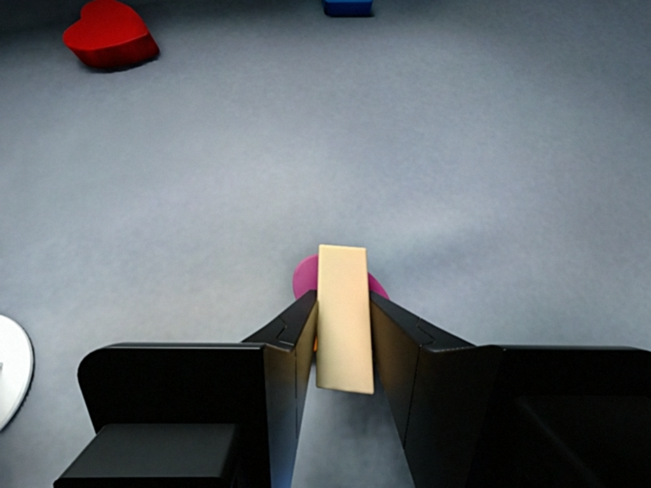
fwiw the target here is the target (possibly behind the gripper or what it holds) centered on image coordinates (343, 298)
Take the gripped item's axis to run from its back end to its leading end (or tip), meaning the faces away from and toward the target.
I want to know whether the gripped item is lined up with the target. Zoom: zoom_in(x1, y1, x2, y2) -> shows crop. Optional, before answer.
zoom_in(230, 180, 450, 400)
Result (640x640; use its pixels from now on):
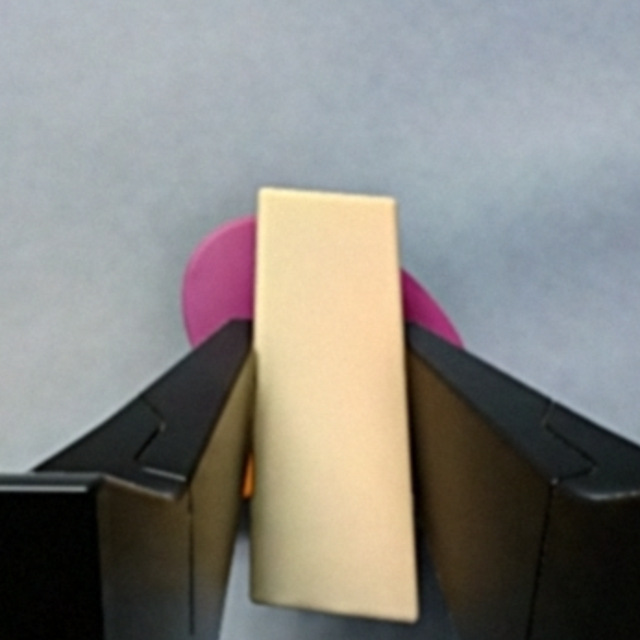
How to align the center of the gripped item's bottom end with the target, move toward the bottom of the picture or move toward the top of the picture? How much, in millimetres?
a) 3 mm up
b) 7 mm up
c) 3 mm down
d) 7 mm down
b
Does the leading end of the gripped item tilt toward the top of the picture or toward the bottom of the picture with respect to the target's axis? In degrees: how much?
down, 1°
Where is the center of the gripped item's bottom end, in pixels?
(317, 383)
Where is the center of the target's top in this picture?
(330, 345)
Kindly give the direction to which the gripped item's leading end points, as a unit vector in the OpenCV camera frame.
[-0.04, 0.27, 0.96]
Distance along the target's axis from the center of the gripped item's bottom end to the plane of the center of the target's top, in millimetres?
Hard to tell from nearly end-on: roughly 0 to 9 mm. A side view would settle it.
